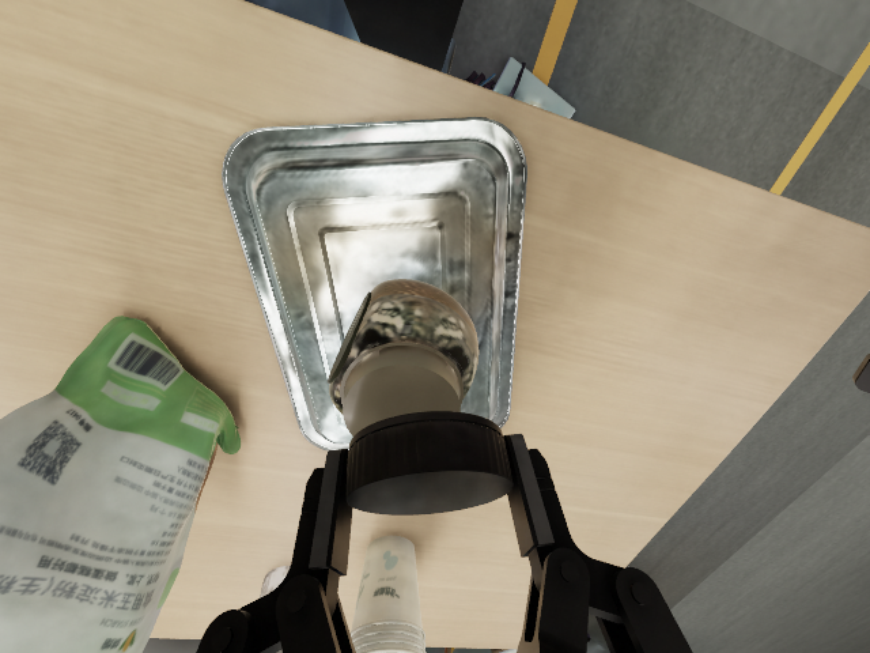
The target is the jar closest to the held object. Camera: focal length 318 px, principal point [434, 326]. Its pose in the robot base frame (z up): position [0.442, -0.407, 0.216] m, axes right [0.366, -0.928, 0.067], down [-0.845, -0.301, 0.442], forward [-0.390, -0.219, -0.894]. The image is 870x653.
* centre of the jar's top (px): [402, 414]
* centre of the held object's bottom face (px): [427, 445]
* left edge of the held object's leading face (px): [350, 450]
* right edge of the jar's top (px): [461, 412]
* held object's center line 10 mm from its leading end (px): [428, 470]
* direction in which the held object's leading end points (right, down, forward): [-0.08, -0.75, 0.65]
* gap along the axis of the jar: 19.3 mm
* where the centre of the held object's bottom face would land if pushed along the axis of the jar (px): [425, 413]

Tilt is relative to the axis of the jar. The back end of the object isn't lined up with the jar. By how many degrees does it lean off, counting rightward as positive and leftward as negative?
+1.5°

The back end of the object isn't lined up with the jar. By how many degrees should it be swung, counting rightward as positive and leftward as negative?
-1.5°

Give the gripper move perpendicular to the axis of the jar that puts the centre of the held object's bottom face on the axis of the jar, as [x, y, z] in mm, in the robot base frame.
[-3.6, 10.1, 0.0]

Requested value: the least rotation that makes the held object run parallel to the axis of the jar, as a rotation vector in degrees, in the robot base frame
[-9, 21, 0]

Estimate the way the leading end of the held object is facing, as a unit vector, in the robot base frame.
[0.35, 0.16, -0.92]

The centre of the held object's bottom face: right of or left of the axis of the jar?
right

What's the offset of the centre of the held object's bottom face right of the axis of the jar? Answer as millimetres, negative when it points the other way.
10.7

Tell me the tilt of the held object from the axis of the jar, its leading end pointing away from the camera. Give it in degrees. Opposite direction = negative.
-22.8

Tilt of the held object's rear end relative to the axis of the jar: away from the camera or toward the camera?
away
